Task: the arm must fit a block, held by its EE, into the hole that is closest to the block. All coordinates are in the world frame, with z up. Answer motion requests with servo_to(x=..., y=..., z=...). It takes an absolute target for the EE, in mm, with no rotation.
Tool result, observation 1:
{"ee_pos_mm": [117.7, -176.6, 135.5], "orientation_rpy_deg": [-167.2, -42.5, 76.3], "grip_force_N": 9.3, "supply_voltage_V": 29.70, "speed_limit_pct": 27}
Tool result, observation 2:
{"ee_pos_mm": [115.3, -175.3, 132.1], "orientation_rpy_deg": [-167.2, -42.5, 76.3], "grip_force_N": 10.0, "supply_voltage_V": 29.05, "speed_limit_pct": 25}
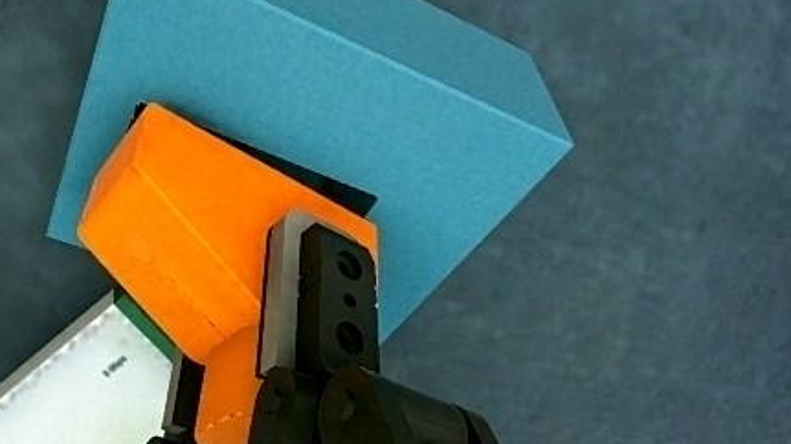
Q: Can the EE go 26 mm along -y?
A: servo_to(x=115.3, y=-201.3, z=132.1)
